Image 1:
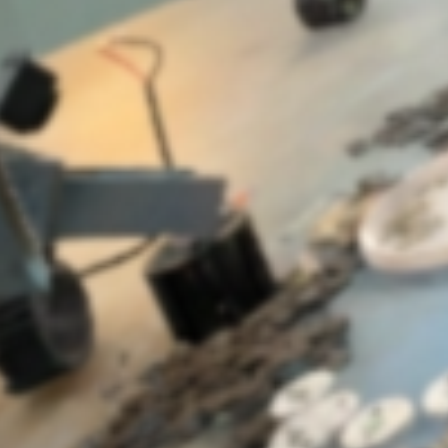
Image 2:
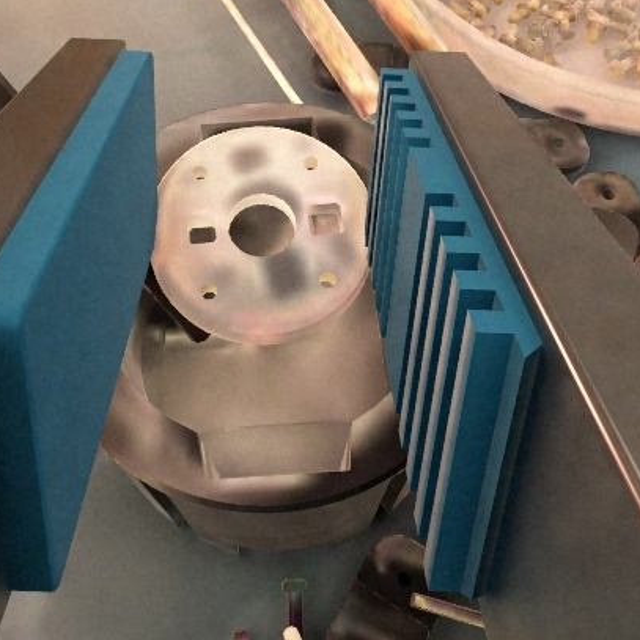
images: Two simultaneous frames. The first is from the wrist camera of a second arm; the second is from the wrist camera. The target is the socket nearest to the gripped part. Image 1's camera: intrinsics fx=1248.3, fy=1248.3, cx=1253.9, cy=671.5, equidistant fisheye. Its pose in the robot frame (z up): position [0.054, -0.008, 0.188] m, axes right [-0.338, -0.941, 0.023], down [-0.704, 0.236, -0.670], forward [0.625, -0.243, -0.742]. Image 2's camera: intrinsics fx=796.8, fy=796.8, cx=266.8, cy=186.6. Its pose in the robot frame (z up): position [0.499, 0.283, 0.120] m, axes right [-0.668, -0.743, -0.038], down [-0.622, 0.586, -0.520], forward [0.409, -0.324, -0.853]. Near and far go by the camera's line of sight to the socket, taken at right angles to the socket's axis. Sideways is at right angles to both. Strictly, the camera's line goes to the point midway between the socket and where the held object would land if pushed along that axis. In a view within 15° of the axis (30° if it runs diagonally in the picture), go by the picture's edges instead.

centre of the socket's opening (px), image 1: (193, 238)
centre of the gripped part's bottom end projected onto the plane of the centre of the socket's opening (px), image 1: (201, 232)
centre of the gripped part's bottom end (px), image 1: (198, 227)

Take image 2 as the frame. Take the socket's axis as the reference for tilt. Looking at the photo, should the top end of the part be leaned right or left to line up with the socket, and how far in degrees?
Left, 2.5°

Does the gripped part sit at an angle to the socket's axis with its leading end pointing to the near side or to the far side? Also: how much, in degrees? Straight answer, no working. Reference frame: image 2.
5.8° to the far side

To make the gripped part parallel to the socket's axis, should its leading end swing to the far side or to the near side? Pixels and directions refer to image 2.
near side
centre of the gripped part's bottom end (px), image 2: (261, 234)

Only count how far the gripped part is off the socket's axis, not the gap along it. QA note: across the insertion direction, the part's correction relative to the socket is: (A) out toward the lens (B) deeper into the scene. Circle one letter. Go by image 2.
A

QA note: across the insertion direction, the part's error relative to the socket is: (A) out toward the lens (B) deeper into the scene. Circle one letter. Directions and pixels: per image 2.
B
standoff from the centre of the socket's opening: 2 mm
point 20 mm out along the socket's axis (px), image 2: (256, 184)
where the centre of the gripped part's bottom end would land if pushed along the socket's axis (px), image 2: (262, 244)
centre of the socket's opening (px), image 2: (265, 276)

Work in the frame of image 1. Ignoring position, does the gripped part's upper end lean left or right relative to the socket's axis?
left

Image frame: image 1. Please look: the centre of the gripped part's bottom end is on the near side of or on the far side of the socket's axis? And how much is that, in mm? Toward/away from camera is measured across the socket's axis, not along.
2 mm to the far side

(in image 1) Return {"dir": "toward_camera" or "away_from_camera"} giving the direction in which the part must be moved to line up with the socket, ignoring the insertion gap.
{"dir": "toward_camera"}
